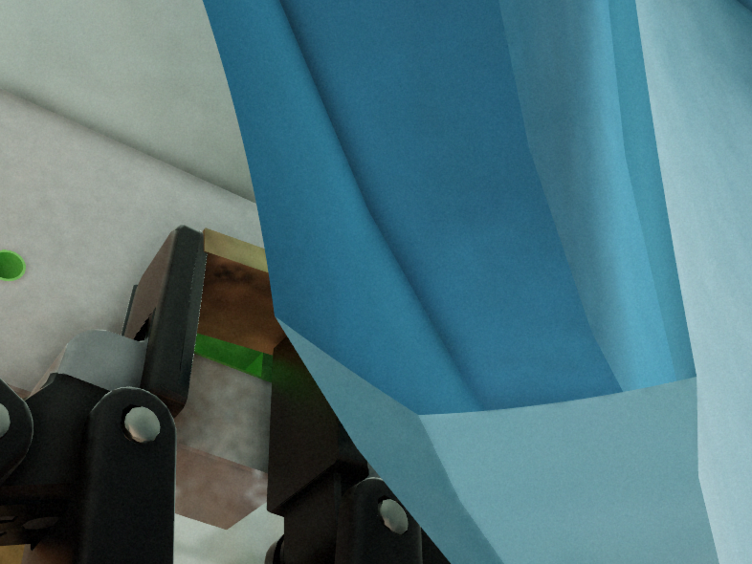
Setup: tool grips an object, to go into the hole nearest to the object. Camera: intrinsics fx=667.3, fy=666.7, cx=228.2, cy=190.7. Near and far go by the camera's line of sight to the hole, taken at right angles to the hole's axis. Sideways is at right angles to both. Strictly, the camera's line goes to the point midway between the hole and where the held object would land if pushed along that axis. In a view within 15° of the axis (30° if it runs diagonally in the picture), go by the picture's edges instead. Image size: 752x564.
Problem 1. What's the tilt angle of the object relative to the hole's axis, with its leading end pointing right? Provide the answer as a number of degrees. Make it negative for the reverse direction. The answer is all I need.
-1
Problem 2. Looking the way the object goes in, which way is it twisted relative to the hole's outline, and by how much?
Counterclockwise, 7°
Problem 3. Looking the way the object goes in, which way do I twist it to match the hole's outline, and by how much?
Clockwise, 7°
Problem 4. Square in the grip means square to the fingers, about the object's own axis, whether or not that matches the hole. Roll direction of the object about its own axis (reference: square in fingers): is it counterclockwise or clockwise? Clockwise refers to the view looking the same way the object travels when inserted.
counterclockwise
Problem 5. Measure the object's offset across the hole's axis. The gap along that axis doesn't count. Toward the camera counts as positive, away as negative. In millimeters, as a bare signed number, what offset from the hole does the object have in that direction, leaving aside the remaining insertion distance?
-2
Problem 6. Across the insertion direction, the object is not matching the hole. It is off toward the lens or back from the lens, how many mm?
Back from the lens, 2 mm.
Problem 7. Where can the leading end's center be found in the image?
(213, 326)
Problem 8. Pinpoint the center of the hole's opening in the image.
(202, 340)
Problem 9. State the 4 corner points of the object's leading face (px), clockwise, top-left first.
(152, 296), (270, 332), (271, 355), (150, 319)
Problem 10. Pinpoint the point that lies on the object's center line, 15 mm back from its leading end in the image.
(248, 288)
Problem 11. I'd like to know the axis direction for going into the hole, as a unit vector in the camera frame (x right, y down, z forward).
[-0.45, 0.63, 0.63]
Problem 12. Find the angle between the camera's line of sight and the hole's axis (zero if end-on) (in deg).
40
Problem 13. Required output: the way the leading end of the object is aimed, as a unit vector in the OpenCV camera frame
[-0.47, 0.62, 0.63]
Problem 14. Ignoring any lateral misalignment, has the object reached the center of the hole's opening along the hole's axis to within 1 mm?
no
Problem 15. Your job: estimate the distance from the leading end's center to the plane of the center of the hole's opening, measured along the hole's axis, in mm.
4
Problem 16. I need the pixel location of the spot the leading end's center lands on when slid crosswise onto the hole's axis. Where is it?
(209, 331)
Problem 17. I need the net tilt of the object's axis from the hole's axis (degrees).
1
